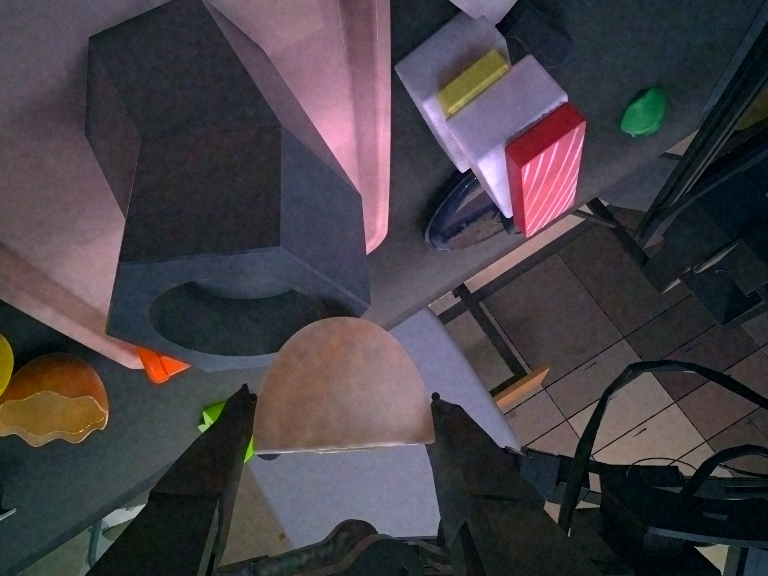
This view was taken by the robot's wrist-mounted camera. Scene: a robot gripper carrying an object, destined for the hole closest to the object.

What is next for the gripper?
Swing the object's back end 14.9° toward the viewer, pivoting on its leading end. Move the object 23.5 mm to the left and 7.2 mm away from the viewer. Then slide it straight in.
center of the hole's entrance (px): (237, 321)
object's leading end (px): (339, 318)
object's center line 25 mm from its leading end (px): (343, 430)
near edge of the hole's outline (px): (230, 277)
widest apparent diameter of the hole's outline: 171 px
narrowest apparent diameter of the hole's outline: 79 px
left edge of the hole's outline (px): (150, 322)
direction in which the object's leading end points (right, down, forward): [-0.06, -0.96, 0.28]
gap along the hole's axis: 3.4 mm
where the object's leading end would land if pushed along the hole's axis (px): (338, 306)
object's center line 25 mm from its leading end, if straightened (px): (344, 424)
